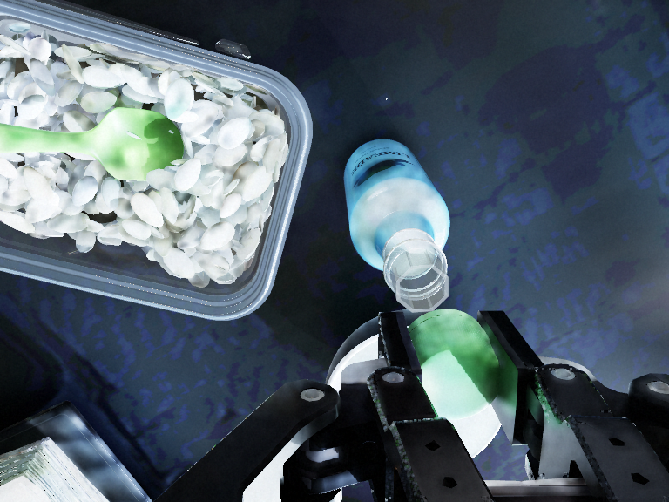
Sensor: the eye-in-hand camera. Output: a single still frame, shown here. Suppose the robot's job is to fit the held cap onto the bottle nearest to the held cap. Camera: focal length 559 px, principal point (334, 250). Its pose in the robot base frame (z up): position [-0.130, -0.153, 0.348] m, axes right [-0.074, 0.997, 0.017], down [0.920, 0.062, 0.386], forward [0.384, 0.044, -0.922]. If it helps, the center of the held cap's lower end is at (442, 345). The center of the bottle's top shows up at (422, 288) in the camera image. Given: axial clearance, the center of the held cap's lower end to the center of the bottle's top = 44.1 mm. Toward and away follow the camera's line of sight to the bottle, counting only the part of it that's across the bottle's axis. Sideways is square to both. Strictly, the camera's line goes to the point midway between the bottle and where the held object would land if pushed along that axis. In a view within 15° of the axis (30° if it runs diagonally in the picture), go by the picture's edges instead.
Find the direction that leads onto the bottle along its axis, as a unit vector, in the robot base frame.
[0.00, 0.00, -1.00]
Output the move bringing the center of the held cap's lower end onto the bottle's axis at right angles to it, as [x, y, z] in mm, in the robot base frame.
[3.3, 1.6, 0.0]
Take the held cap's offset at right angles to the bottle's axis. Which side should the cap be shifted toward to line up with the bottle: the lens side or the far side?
the far side
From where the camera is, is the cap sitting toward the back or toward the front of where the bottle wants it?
front
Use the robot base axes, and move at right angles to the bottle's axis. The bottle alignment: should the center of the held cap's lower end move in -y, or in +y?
+y
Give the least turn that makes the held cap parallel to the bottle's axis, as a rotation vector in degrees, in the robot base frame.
[0, -1, 0]
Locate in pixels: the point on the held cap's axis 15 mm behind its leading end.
(453, 376)
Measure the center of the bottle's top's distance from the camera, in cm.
21.0 cm
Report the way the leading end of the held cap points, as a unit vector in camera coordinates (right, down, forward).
[-0.01, -0.40, 0.91]
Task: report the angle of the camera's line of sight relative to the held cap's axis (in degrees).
35 degrees
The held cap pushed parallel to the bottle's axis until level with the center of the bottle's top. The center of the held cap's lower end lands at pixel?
(419, 280)
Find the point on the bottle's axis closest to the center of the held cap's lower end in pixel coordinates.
(446, 355)
